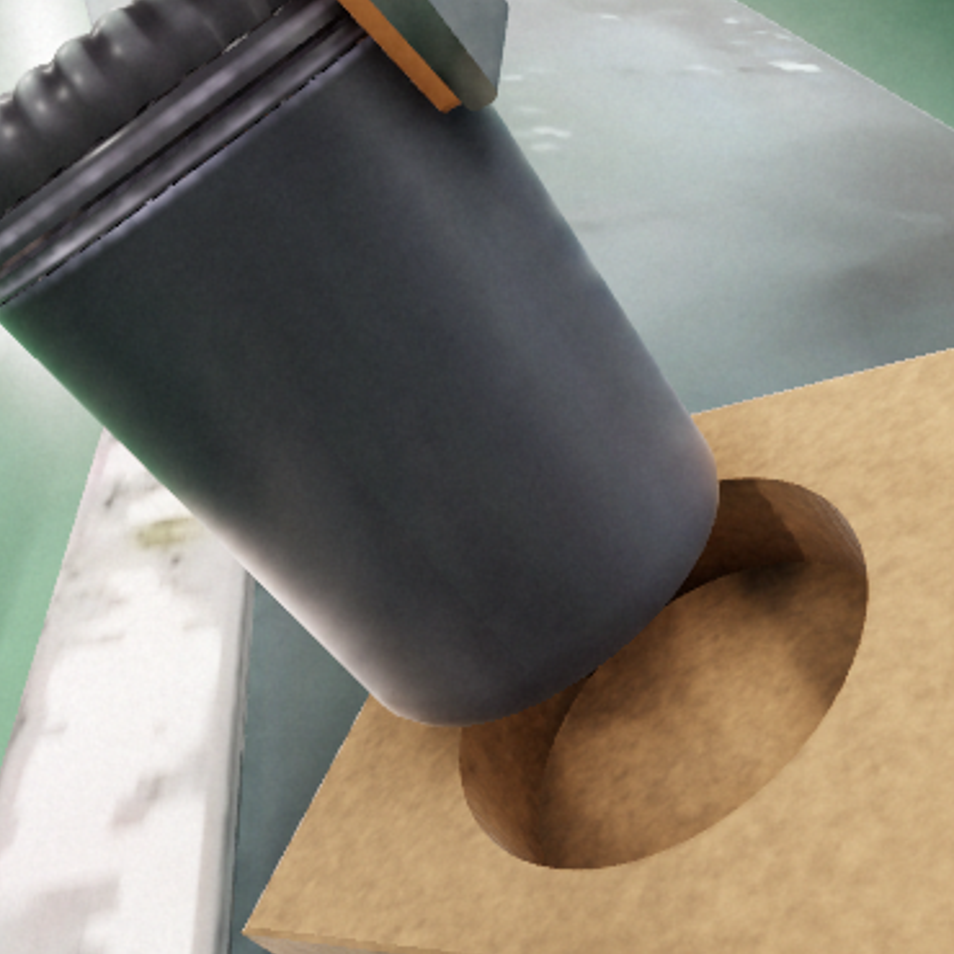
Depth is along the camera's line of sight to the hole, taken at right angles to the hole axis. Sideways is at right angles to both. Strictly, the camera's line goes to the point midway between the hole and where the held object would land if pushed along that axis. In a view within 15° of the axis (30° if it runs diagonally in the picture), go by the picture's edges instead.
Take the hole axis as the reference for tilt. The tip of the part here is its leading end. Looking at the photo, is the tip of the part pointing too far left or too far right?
It's pointing too far left.

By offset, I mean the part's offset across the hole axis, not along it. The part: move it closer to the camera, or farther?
Closer

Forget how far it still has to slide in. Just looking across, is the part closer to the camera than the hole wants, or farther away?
farther away

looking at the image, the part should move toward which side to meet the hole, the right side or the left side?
the right side

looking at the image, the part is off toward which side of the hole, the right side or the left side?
the left side

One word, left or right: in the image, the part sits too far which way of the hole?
left

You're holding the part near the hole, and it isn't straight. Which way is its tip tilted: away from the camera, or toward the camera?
toward

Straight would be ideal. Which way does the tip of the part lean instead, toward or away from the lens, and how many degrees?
Toward the lens, 4°
